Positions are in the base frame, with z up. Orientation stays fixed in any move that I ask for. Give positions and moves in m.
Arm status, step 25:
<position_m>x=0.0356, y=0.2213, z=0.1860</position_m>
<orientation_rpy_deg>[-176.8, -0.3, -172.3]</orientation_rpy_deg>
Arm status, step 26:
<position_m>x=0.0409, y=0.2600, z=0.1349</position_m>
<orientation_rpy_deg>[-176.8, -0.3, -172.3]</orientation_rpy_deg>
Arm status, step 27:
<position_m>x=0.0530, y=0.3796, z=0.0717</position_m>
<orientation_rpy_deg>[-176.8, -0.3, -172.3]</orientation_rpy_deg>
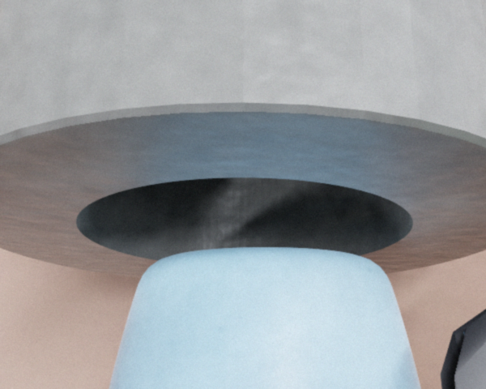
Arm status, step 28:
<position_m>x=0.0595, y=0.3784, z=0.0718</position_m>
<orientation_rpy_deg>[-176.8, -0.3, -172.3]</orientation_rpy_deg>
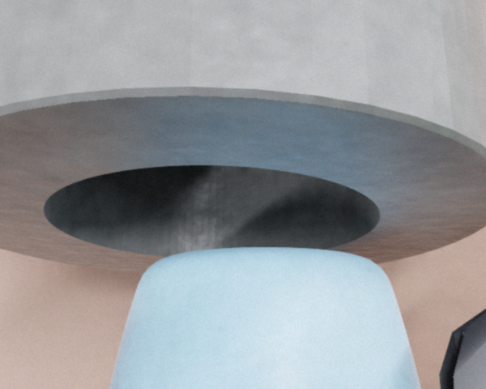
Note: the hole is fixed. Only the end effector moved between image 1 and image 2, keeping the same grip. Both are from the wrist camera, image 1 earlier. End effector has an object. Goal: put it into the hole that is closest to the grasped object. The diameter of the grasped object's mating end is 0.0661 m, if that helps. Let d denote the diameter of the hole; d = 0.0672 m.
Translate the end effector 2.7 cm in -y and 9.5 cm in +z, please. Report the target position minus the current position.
x=0.0000, y=-0.0270, z=0.0950

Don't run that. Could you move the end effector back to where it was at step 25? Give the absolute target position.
x=0.0356, y=0.2213, z=0.1860
